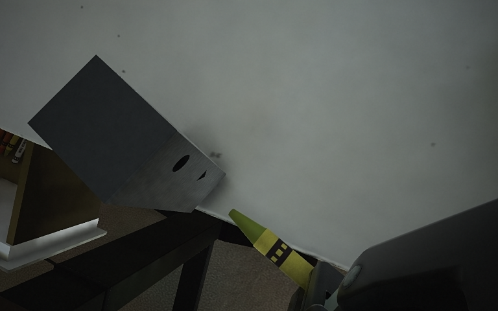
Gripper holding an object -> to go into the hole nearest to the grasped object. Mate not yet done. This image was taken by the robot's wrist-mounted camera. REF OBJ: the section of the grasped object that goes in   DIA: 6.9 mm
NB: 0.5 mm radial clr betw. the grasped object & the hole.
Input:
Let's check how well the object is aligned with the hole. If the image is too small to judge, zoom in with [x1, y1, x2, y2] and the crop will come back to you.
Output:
[130, 121, 320, 311]
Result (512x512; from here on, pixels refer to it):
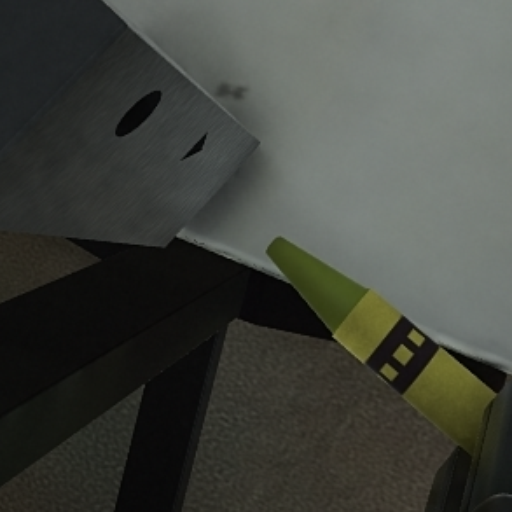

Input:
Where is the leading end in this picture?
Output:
[271, 243]

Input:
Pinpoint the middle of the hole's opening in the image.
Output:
[138, 113]

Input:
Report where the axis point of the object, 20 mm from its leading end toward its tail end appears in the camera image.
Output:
[390, 345]

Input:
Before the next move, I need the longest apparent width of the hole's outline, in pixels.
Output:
63

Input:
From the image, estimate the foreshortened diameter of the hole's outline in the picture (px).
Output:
19

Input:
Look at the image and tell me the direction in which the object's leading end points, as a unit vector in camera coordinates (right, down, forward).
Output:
[-0.76, -0.61, 0.20]

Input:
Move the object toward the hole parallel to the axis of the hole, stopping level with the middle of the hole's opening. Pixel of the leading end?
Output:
[152, 129]

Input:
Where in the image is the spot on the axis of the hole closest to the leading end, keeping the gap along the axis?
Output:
[266, 235]

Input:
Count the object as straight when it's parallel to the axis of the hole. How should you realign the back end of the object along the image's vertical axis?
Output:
Tilt it down

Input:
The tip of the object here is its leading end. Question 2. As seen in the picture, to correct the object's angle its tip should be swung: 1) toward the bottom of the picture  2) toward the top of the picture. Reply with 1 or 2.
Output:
2

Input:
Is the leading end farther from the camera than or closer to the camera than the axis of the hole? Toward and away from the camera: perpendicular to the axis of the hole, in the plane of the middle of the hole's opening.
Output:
Farther

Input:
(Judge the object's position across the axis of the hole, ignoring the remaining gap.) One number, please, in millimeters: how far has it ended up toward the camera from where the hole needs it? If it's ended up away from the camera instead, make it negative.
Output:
-9.3 mm

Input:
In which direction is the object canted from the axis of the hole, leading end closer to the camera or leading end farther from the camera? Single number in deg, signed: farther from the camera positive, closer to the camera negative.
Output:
1
